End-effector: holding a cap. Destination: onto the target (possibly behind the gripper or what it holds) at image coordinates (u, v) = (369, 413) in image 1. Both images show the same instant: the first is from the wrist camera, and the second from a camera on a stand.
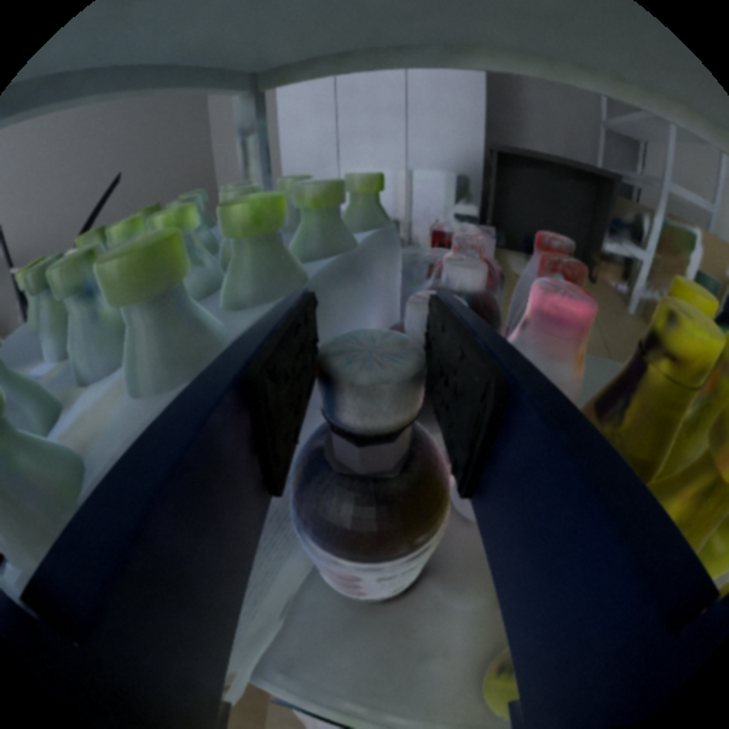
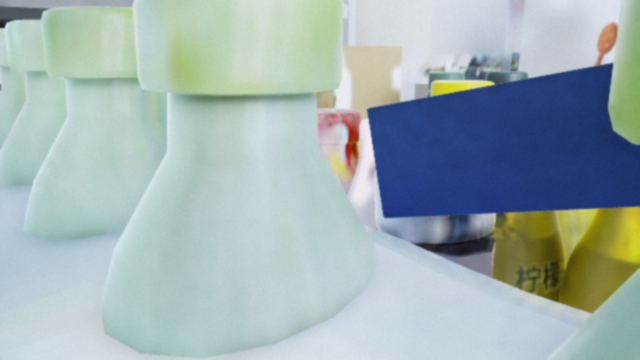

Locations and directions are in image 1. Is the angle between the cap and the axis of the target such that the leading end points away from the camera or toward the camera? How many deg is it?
5° toward
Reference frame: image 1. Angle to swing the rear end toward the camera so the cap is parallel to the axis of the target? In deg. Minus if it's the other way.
5
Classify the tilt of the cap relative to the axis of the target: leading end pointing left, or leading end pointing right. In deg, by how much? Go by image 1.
1° left
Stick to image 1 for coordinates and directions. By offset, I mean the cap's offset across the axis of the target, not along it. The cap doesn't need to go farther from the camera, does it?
No, it doesn't.
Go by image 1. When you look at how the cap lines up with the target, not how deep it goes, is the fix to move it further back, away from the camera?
No
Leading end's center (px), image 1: [370, 400]
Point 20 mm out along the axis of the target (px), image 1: [368, 363]
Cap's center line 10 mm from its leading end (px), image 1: [371, 374]
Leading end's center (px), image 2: [434, 228]
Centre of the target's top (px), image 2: [446, 239]
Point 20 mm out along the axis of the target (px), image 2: [450, 166]
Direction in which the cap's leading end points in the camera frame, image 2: [0.06, 0.98, 0.17]
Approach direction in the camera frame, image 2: [0.00, 0.97, 0.23]
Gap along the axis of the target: 2.3 mm
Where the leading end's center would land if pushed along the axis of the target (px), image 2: [434, 236]
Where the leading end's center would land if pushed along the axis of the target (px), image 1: [370, 405]
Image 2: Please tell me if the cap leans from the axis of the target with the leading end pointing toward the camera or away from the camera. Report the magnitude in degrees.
2° toward
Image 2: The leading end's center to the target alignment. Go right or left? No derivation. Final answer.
Right
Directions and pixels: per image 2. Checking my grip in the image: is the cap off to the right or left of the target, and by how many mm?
Left, 3.3 mm
